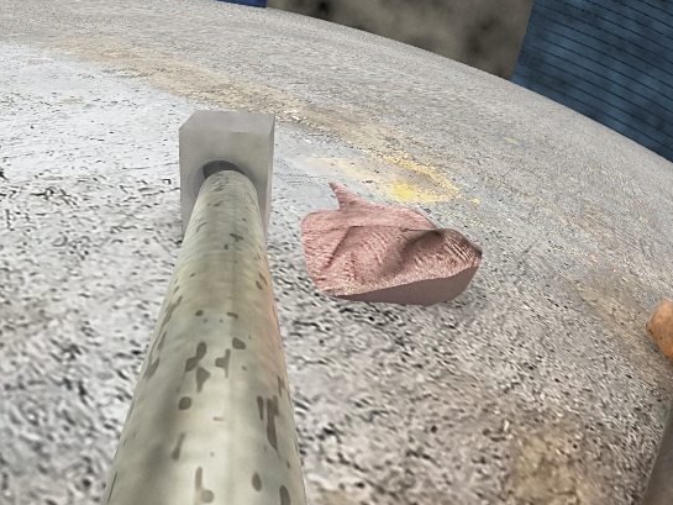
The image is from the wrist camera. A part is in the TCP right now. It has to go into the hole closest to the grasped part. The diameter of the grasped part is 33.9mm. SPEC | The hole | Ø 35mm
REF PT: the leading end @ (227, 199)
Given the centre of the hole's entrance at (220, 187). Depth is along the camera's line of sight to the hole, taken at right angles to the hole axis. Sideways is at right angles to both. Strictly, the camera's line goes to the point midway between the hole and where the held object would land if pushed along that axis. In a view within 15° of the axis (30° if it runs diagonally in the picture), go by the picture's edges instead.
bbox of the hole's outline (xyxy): [192, 160, 249, 213]
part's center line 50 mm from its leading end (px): (225, 223)
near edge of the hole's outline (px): (231, 162)
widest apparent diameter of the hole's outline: 58 px
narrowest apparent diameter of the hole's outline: 53 px
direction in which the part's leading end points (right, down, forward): [0.02, -0.34, 0.94]
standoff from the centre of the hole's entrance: 11.1 mm
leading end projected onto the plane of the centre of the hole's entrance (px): (230, 191)
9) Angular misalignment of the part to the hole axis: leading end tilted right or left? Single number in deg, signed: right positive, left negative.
-4
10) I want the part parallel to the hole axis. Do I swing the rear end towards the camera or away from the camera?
away
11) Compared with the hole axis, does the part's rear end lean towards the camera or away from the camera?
towards
